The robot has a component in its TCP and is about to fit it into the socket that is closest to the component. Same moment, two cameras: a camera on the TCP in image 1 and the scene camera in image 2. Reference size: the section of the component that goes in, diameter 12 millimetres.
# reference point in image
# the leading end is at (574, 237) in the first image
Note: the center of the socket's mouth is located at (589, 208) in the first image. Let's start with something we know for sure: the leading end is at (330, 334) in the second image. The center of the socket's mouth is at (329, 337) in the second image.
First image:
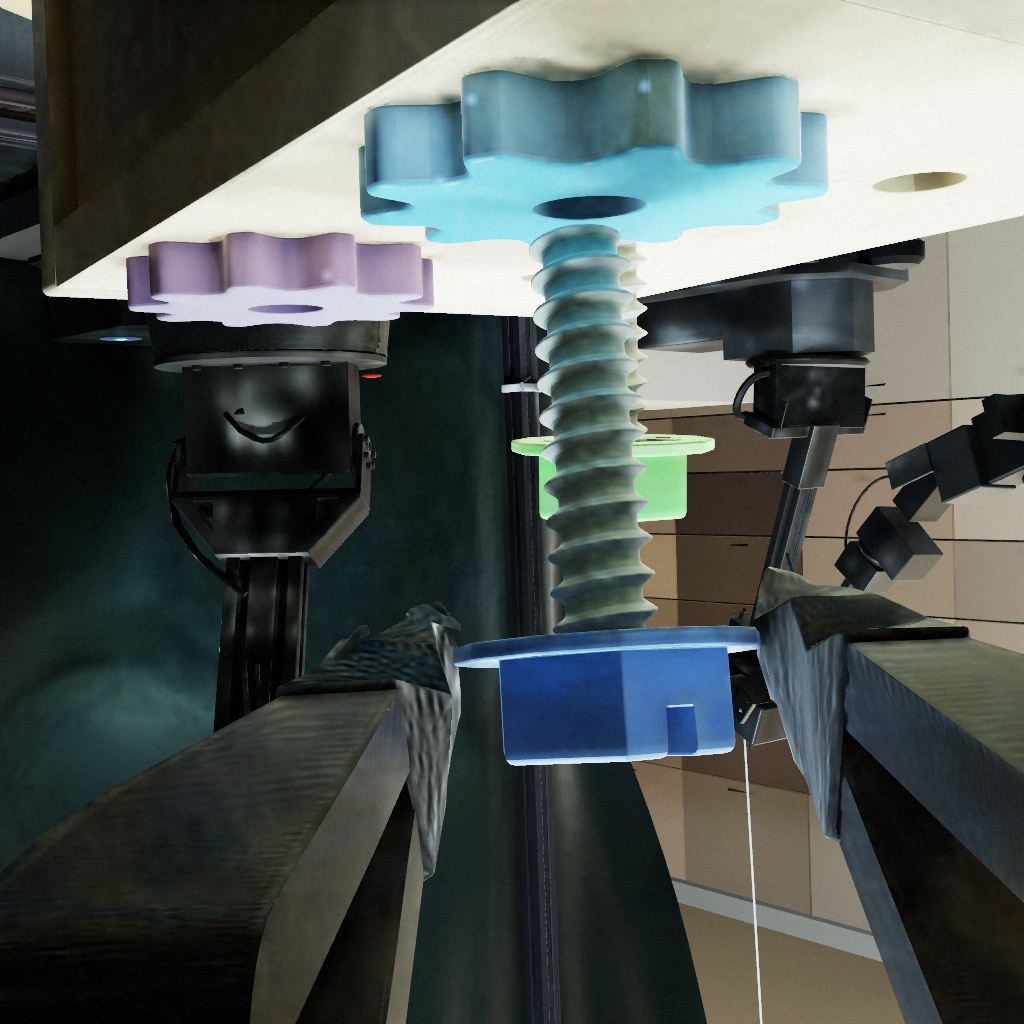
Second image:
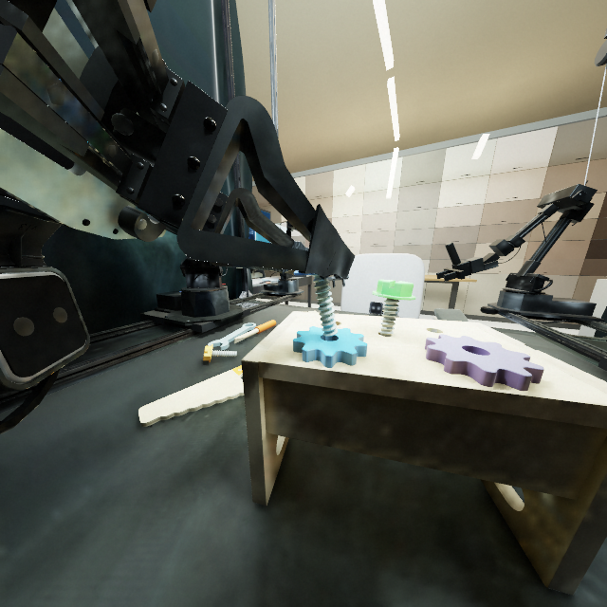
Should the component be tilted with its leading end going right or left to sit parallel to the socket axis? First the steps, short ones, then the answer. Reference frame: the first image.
Leading end at (574, 237)
50 mm back along its center line: (604, 668)
If it were straight, that would be at (588, 663)
The difference has a component of 15.7 px right
At about 8.78 px/mm, that's 15.7 / 8.78 = 1.8 mm
Its tail end leans asin(1.8 / 50) = 2° that way, so its leading end points left
=> Right

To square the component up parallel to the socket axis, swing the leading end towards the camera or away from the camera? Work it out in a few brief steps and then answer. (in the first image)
If it were straight, the component would be seen about 80° from end-on
It's seen about 68° from end-on
Its tail end leans 80 - 68 = 12° towards the camera, so its leading end points away from the camera
=> Towards

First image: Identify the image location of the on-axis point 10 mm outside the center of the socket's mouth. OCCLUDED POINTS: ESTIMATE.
(591, 294)

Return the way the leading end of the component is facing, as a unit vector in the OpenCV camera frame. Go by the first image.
[-0.06, -0.99, 0.16]

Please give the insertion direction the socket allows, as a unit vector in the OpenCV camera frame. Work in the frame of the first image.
[-0.03, -1.00, -0.04]

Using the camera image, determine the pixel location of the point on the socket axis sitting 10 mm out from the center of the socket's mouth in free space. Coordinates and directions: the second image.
(329, 324)

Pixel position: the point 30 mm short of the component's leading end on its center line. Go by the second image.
(323, 294)

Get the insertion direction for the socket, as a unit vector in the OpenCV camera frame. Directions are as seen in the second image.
[0.00, 0.98, 0.22]

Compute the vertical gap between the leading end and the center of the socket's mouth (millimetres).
3.3 mm

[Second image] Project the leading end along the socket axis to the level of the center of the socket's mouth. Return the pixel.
(330, 338)

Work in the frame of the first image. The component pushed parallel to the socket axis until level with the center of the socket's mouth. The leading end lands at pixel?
(573, 208)
